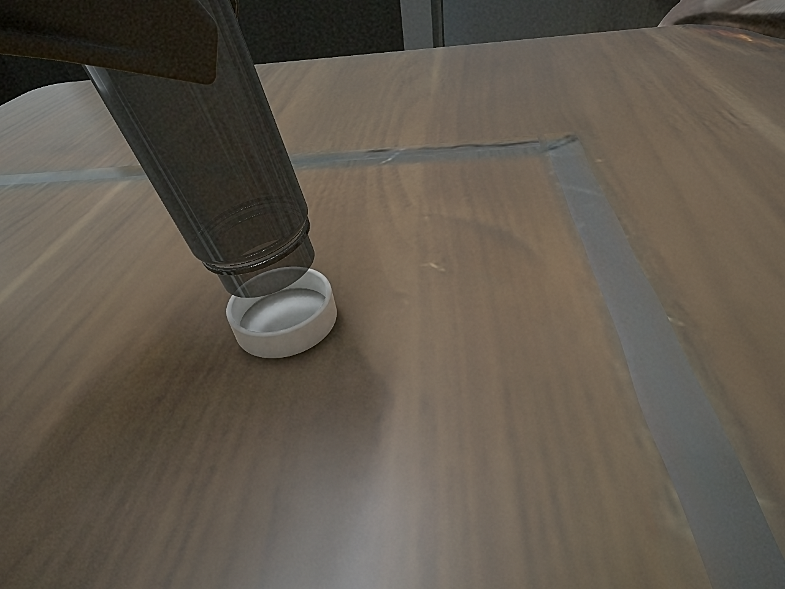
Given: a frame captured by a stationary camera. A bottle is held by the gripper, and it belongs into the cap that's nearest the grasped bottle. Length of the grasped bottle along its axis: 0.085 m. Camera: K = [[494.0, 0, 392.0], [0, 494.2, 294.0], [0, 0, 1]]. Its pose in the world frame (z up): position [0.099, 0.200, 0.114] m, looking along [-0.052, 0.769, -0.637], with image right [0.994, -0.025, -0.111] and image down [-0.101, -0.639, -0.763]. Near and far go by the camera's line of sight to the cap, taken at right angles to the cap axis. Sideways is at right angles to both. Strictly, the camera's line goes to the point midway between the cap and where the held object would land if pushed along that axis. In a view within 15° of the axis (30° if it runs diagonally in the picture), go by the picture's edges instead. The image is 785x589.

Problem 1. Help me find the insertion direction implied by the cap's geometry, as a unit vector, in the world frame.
[0.00, 0.00, -1.00]

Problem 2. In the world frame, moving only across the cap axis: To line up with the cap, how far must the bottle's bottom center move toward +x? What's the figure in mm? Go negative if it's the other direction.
0

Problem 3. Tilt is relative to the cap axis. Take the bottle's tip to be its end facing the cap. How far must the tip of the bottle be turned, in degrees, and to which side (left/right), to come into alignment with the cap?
6 degrees, left

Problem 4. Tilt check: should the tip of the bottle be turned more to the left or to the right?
left

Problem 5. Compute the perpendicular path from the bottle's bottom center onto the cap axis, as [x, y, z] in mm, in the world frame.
[-0.3, 0.1, 0.0]

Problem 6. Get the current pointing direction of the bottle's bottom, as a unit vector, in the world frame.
[0.11, 0.00, -0.99]
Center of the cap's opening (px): (278, 297)
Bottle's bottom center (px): (269, 266)
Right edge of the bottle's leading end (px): (313, 248)
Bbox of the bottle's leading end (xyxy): [223, 238, 314, 297]
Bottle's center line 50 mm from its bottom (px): (195, 112)
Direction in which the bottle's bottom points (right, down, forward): [0.22, 0.75, 0.63]
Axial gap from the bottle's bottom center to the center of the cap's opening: 13 mm
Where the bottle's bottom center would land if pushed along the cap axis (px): (279, 297)
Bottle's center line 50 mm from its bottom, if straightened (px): (215, 108)
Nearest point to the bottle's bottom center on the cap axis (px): (268, 266)
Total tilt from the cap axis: 6°
